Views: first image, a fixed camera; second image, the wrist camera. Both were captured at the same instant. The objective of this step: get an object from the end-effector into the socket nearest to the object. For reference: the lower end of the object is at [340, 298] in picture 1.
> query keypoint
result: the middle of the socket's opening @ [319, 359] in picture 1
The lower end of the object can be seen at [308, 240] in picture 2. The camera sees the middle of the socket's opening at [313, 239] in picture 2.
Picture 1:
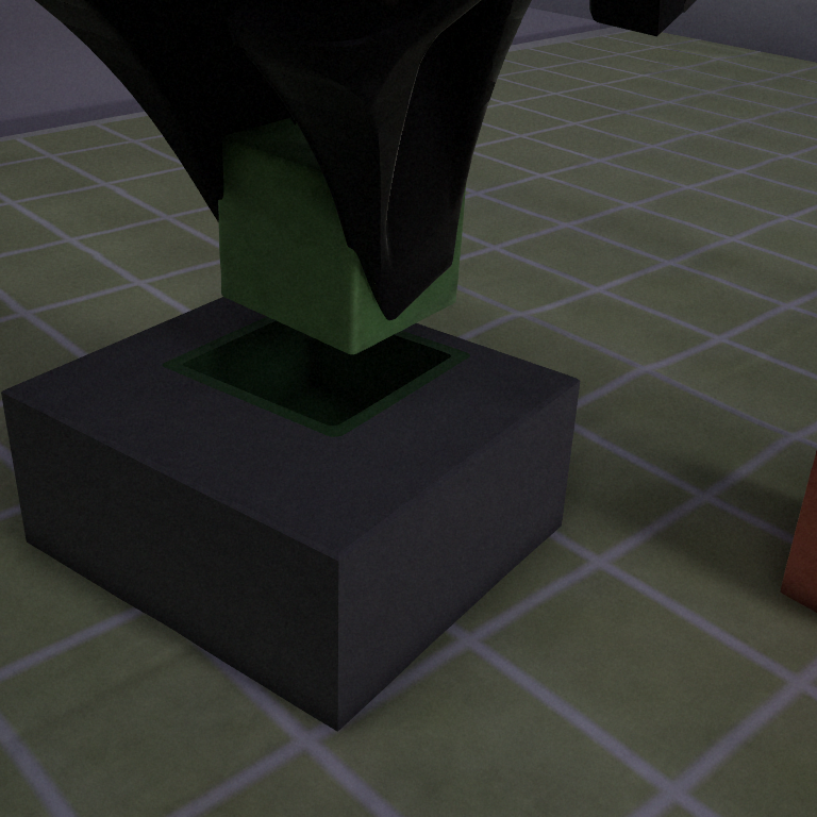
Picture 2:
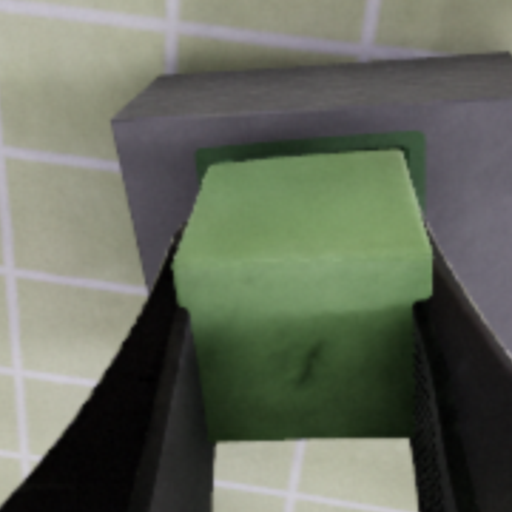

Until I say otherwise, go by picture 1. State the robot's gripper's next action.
Swing the object's tail end 3 degrees left and 2 degrees to the far side, pivoting on its leading end. Move the object 4 mm left and 5 mm to the near side. Then guide it straight in.
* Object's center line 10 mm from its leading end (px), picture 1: [343, 253]
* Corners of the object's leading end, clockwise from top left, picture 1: [218, 294], [331, 249], [458, 301], [350, 357]
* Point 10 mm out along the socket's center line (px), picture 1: [319, 316]
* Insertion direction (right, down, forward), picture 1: [-0.04, 0.87, 0.49]
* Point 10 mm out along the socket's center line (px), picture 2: [310, 263]
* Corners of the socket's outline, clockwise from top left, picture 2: [206, 156], [409, 145], [411, 316], [231, 319]
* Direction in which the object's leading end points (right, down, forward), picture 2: [0.02, -0.43, 0.90]
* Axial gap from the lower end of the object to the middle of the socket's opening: 12 mm
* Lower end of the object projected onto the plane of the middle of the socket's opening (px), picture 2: [312, 212]
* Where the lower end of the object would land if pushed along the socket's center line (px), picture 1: [340, 349]
